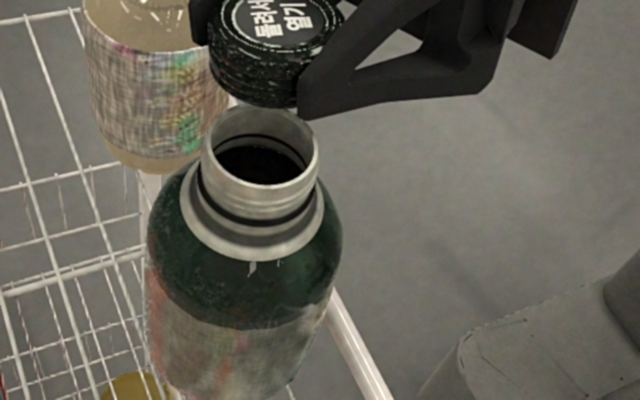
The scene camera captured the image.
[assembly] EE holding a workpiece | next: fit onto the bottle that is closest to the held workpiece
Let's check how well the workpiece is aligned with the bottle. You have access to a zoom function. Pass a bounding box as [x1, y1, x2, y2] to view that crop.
[90, 0, 370, 280]
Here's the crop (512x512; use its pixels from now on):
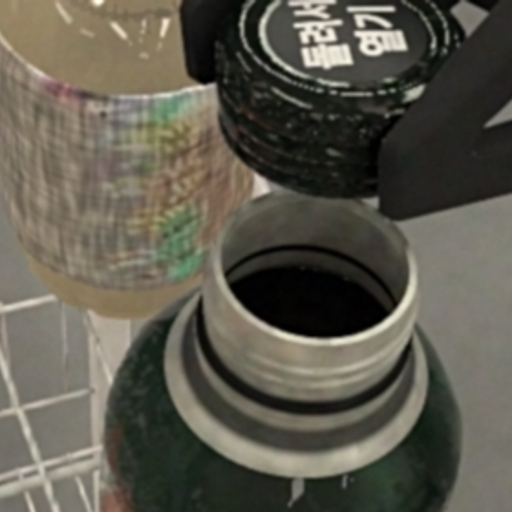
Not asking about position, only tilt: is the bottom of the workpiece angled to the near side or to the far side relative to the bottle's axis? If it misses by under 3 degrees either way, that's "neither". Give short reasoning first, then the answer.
If it were straight, the workpiece would be seen about 47° from end-on
It's seen about 52° from end-on
Its top leans 52 - 47 = 5° to the far side, so its bottom points to the near side
Answer: near side
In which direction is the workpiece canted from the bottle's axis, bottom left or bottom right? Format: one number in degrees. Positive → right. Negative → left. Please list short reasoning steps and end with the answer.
Bottom at (341, 120)
10 mm back along its center line: (344, 66)
If it were straight, that would be at (350, 71)
The difference has a component of 6.8 px left
At about 6.74 px/mm, that's 6.8 / 6.74 = 1.0 mm
Its top leans asin(1.0 / 10) = 6° that way, so its bottom points right
Answer: 6
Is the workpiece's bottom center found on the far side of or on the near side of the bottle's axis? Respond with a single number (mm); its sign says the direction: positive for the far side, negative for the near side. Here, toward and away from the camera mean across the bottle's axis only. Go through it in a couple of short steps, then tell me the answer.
Bottom at (341, 120), bottle at (316, 262)
Gap along the axis ≈ 12.2 mm
Pushed straight on, it lands at (330, 175)
Its miss has a component of 87.9 px to the far side
Scale that way ≈ 4.66 px/mm
Offset = 87.9 / 4.66 = 18.9 mm
Answer: 18.9
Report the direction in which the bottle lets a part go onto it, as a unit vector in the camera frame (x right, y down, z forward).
[-0.19, 0.58, 0.79]
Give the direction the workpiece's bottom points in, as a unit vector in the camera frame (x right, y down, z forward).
[-0.09, 0.66, 0.74]
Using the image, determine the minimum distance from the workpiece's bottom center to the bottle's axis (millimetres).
18.9
